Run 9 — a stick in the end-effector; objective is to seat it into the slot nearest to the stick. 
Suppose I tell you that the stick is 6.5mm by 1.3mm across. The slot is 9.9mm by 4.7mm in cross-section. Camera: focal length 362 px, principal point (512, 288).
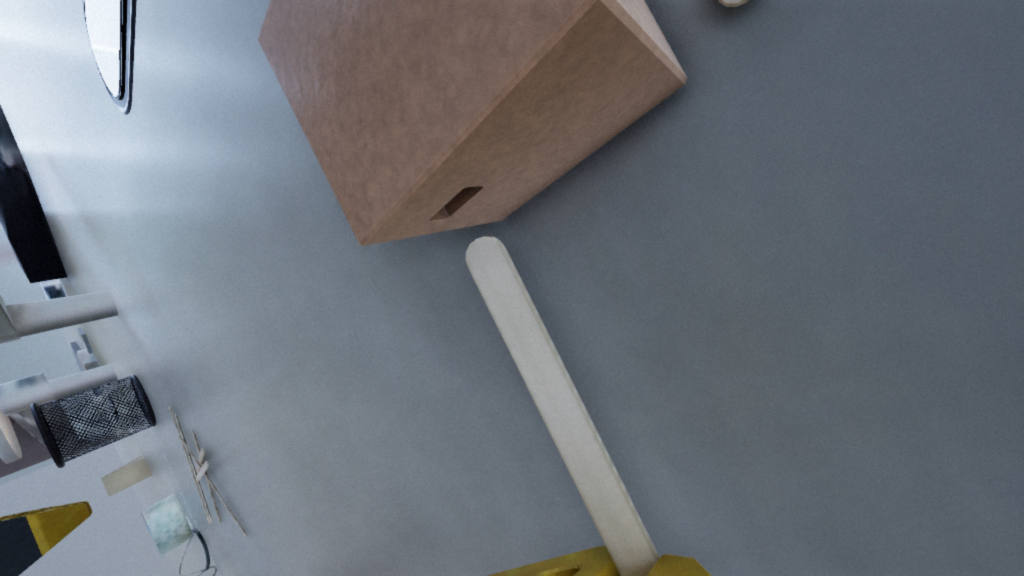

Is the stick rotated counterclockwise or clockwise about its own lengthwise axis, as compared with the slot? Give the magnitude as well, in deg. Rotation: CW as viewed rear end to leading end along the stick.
Clockwise, 16°
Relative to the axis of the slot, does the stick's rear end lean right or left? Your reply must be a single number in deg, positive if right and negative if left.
-1
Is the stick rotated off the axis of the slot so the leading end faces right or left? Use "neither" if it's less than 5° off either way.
neither
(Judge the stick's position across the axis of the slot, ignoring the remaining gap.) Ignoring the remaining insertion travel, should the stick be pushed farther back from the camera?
Yes.
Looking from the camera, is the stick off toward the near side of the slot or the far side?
Near side
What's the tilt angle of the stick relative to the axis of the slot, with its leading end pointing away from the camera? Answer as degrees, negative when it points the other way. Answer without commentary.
-1
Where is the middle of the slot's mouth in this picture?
(455, 204)
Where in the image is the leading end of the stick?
(477, 239)
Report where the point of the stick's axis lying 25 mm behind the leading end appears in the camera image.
(553, 392)
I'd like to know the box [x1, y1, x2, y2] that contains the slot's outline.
[427, 186, 485, 221]
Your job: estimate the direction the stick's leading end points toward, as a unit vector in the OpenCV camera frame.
[-0.45, -0.89, 0.02]
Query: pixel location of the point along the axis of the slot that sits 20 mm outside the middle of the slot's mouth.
(513, 316)
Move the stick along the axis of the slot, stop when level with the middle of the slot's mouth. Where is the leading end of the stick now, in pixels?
(454, 195)
